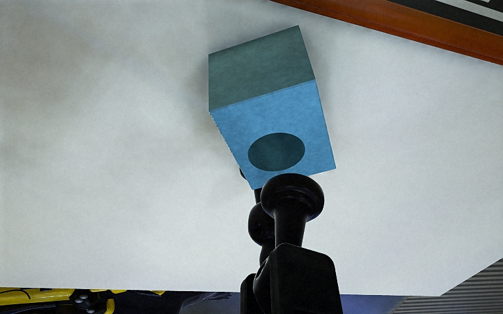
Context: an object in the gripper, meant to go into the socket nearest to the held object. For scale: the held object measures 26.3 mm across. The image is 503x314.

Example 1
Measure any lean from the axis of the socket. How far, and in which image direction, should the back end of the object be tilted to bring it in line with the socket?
11° to the right
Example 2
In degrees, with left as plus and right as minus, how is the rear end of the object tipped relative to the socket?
+11°
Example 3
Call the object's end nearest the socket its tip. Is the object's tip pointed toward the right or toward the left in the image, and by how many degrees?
Toward the right, 11°
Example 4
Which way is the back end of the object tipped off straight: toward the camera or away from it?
The back end is tipped toward the camera.
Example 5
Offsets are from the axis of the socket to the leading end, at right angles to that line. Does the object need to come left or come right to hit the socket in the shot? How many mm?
Left, 4.0 mm
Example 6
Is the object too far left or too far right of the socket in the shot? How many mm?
Right, 4.0 mm
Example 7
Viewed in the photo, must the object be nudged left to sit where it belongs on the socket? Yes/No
Yes
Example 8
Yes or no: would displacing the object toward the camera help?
No
